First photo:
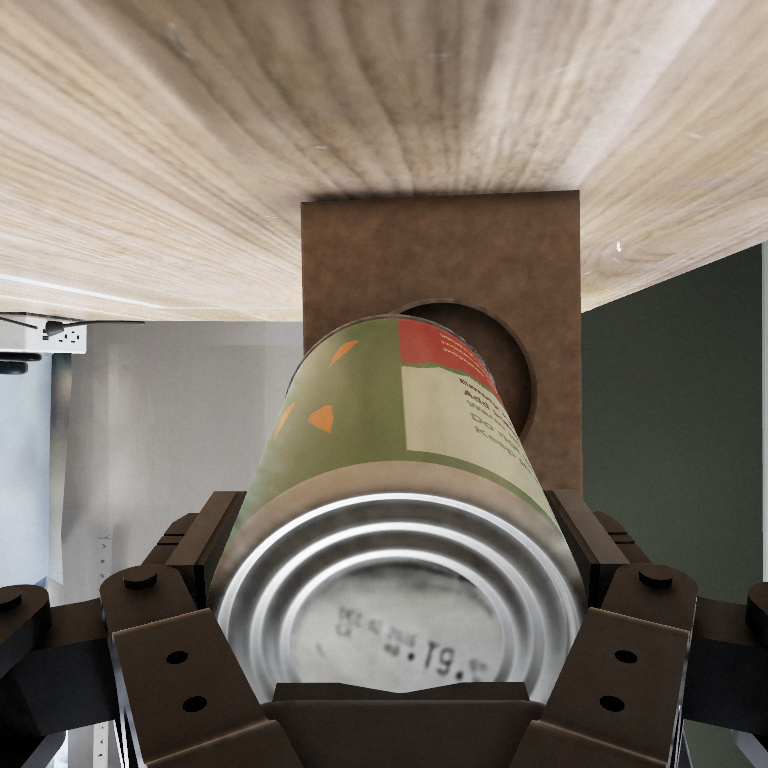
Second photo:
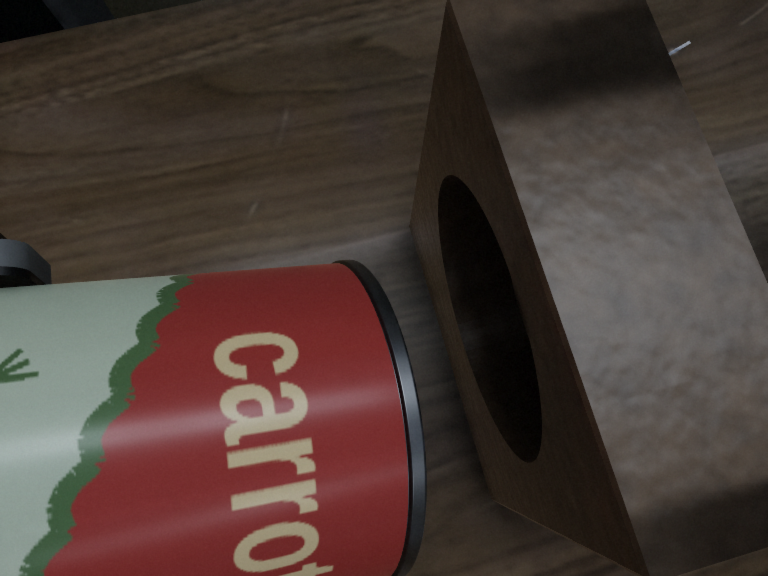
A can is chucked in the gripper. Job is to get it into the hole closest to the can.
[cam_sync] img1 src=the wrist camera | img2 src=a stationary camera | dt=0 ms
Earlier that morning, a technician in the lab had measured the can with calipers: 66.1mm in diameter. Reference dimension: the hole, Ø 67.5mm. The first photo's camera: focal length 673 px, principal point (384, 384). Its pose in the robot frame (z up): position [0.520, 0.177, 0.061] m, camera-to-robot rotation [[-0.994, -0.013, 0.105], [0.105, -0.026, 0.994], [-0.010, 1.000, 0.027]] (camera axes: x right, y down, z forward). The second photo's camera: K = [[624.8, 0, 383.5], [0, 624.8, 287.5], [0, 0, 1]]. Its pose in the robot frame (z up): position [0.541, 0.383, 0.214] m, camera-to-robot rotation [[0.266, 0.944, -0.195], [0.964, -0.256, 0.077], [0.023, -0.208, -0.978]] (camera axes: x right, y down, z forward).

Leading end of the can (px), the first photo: (392, 419)
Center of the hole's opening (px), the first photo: (439, 393)
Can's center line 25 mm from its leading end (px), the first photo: (392, 454)
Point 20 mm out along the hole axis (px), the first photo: (438, 396)
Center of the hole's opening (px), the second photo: (481, 317)
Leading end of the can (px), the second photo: (362, 413)
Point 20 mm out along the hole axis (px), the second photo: (399, 340)
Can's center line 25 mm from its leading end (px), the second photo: (244, 432)
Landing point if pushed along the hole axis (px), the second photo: (506, 373)
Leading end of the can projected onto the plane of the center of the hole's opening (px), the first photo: (400, 412)
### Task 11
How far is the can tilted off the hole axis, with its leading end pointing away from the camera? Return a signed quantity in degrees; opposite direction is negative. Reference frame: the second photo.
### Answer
17
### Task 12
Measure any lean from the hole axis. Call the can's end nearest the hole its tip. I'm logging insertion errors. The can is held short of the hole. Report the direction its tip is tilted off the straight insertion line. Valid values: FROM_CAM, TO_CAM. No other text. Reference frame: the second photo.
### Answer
FROM_CAM
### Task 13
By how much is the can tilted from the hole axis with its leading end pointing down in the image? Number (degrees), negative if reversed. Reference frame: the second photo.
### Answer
7
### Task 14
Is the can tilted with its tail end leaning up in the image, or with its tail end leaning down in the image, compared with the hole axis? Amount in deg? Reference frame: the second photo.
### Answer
7 degrees up
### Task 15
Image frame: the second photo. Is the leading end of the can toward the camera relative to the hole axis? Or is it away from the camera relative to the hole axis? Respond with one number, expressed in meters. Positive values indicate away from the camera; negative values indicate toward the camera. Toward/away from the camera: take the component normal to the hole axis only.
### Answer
-0.008
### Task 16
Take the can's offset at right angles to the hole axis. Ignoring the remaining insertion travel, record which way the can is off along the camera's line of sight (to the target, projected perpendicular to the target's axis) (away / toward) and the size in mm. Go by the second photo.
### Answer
Toward, 8 mm
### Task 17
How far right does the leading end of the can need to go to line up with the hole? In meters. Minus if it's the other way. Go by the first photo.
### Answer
0.014
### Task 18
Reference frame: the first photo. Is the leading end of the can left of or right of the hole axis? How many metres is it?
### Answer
0.014 m left
